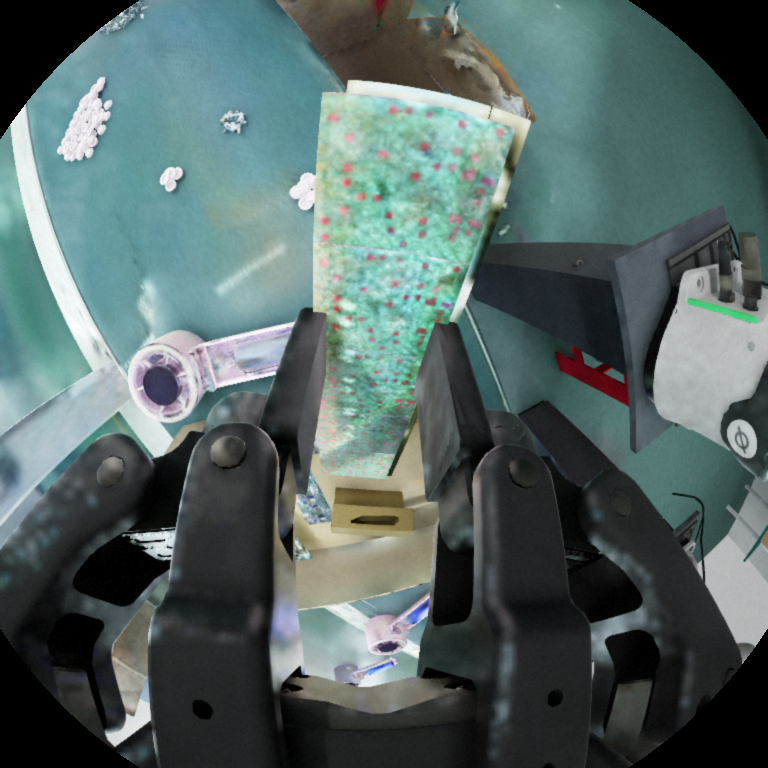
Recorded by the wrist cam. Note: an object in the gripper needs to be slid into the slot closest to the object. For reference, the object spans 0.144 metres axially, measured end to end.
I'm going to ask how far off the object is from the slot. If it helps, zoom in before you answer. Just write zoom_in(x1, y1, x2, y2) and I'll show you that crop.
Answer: zoom_in(170, 220, 520, 570)
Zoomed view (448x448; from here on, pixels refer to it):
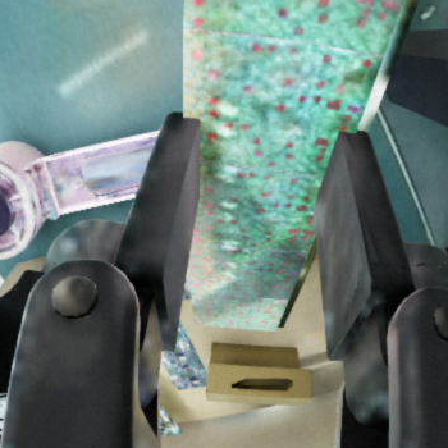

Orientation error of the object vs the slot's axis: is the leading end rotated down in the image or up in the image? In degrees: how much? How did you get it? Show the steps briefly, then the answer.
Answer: Leading end at [239, 324]
50 mm back along its center line: [252, 255]
If it were straight, that would be at [250, 258]
The difference has a component of 3.3 px up in the image
At about 3.24 px/mm, that's 3.3 / 3.24 = 1.0 mm
Its back end leans asin(1.0 / 50) = 1° that way, so its leading end points down in the image
=> down, 1°

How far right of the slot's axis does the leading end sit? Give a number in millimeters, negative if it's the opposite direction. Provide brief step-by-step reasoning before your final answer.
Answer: Leading end at [239, 324], slot at [262, 383]
Gap along the axis ≈ 100.7 mm
Pushed straight in, it lands at [229, 380]
Its miss has a component of 33.2 px left
Scale that way ≈ 1.66 px/mm
Offset = 33.2 / 1.66 = 20.0 mm
=> -20.0

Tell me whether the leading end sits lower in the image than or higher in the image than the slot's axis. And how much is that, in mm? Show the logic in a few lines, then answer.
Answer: Leading end at [239, 324], slot at [262, 383]
Gap along the axis ≈ 100.7 mm
Pushed straight in, it lands at [229, 380]
Its miss has a component of 1.6 px up in the image
Scale that way ≈ 1.57 px/mm
Offset = 1.6 / 1.57 = 1.0 mm
=> higher, 1.0 mm
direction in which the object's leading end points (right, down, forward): [-0.14, 0.61, 0.78]
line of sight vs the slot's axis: 14°
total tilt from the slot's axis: 1°
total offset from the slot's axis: 20.1 mm
